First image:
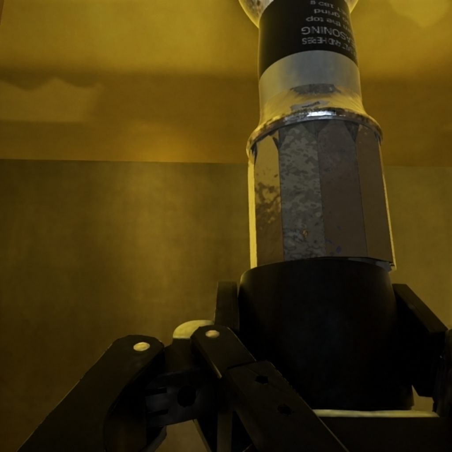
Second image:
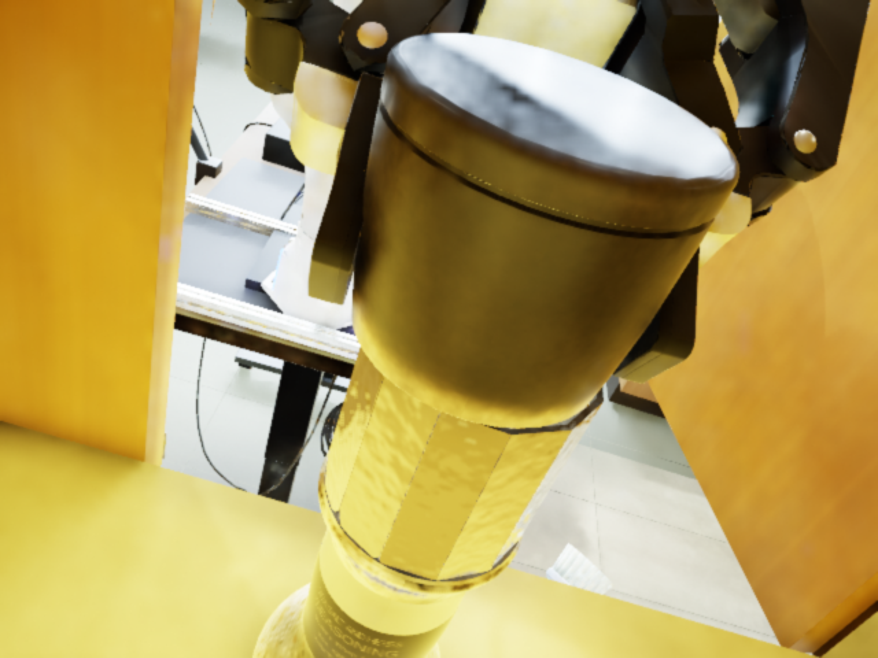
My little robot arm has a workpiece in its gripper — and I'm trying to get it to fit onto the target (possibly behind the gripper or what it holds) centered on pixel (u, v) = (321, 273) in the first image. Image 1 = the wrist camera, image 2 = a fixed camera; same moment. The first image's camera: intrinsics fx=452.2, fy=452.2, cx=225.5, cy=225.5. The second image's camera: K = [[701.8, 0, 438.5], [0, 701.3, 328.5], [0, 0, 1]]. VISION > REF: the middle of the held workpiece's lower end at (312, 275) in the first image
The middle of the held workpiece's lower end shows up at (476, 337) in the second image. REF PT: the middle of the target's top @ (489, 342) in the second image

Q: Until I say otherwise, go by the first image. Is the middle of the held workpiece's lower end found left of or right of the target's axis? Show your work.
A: Leading end at (312, 275), target at (321, 273)
Gap along the axis ≈ 0.6 mm
Pushed straight on, it lands at (312, 274)
Its miss has a component of 9.2 px left
Scale that way ≈ 2.87 px/mm
Offset = 9.2 / 2.87 = 3.2 mm
So: Left

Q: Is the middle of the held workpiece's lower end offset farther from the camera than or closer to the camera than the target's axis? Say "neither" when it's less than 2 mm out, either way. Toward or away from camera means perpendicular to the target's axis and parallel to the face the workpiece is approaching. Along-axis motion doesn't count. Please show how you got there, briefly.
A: The first image: leading end at (312, 275), target at (321, 273)
The second image: leading end at (476, 337), target at (489, 342)
Let g be the gap along the axis, d the offset away from the first image's camera, and s the offset to the right in the first image
s ≈ -3.2 mm
In the first image it looks 0.6 mm out along the axis: 0.98 g + 0.2 d = 0.6
In the second image it looks -0.4 mm out along the axis: 0.82 g - 0.52 d + 0.25 s = -0.4
Solving: g = 0.6 mm, d = 0.1 mm
So: neither

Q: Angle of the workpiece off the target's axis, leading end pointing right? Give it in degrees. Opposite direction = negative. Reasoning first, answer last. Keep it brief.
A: Leading end at (312, 275)
30 mm back along its center line: (317, 364)
If it were straight, that would be at (319, 364)
The difference has a component of 1.8 px left
At about 3.04 px/mm, that's 1.8 / 3.04 = 0.6 mm
Its rear end leans asin(0.6 / 30) = 1° that way, so its leading end points right
So: 1
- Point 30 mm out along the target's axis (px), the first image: (328, 362)
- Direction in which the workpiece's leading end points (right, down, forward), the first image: [0.01, -0.95, 0.32]
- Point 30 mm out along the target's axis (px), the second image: (545, 215)
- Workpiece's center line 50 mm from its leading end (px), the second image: (569, 98)
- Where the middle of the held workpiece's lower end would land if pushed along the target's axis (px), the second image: (475, 340)
